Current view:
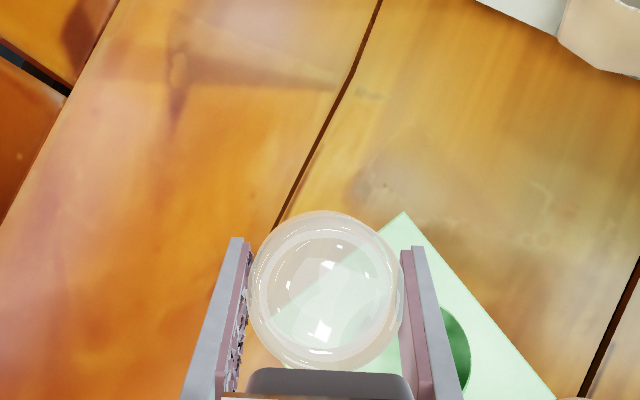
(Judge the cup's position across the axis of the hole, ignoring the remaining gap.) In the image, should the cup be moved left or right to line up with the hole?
Right

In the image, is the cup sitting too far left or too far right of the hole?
Left

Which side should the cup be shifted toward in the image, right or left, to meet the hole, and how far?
Right, 24.6 mm

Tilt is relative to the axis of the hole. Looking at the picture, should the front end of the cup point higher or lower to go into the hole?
lower

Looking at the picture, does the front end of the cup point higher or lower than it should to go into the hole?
higher

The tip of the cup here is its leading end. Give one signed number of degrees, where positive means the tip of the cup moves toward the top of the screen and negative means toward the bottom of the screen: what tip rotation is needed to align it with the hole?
-8

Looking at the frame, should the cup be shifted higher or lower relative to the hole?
Lower

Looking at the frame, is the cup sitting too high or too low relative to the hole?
Too high

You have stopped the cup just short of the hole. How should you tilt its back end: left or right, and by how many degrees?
Left, 11°

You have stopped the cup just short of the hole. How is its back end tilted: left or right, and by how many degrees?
Right, 11°

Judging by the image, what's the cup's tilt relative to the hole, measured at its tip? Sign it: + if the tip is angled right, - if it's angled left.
-11°
